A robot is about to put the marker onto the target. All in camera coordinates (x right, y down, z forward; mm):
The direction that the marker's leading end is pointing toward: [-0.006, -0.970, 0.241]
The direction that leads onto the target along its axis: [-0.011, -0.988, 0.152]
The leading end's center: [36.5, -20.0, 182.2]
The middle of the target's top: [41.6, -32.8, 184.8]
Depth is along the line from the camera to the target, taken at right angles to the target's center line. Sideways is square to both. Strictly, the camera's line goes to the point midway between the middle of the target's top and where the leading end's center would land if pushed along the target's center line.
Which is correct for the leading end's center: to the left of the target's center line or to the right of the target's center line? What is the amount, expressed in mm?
4.9 mm left

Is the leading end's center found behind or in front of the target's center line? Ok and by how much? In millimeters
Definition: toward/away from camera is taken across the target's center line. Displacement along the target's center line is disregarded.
1.8 mm in front

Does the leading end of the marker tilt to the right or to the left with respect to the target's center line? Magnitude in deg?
0.8 degrees left

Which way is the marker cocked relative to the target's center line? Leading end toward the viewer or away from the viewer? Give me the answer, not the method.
away
